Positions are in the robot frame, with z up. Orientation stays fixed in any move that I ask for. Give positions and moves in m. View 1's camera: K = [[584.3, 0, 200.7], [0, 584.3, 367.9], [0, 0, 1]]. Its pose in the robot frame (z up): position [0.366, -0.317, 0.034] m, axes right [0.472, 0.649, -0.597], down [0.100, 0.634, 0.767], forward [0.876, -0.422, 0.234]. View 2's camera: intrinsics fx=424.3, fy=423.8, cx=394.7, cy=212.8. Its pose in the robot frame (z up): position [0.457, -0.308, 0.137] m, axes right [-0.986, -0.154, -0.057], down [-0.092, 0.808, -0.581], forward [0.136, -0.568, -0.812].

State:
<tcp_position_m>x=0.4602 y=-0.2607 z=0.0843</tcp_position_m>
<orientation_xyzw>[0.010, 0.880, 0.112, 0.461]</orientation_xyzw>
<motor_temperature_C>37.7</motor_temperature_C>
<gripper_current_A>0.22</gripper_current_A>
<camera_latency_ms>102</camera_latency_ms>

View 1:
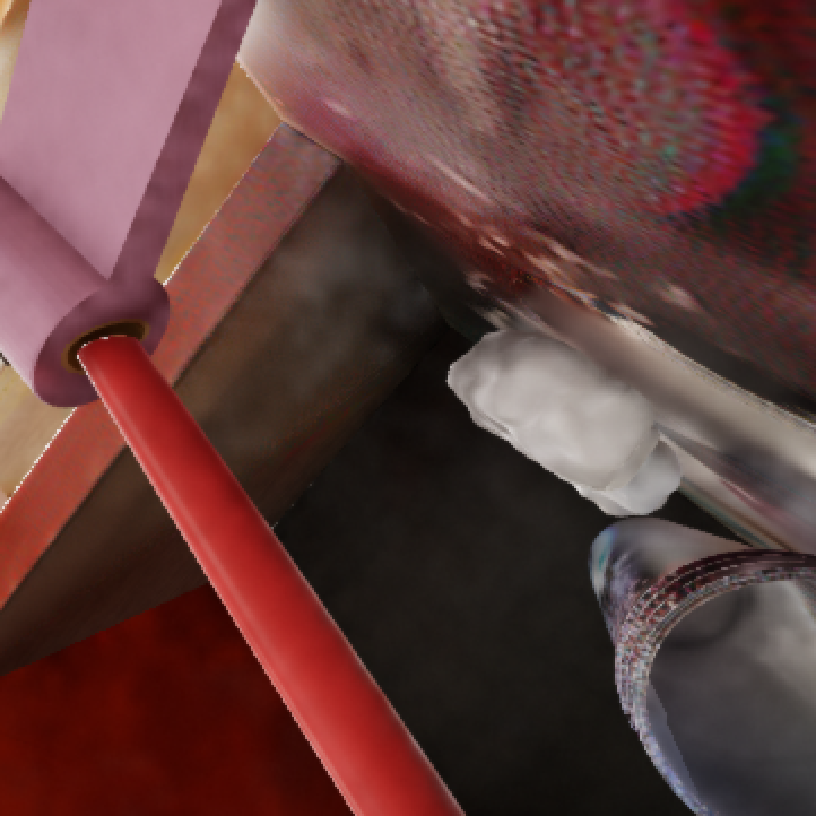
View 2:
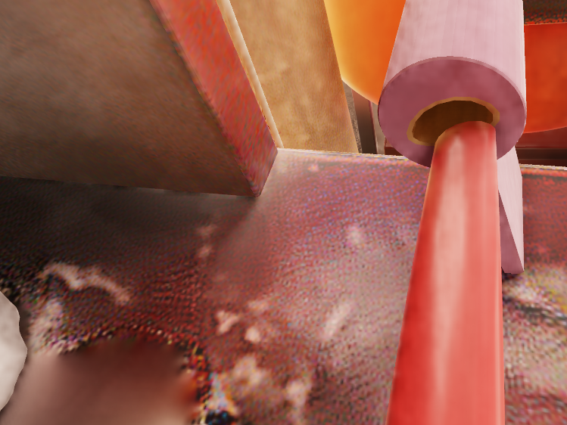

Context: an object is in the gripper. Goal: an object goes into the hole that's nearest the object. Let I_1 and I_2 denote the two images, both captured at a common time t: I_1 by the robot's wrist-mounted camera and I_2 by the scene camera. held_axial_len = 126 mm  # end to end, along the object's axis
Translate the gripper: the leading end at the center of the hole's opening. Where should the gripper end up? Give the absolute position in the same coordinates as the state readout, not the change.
x=0.4637 y=-0.2626 z=0.0855

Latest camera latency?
102 ms
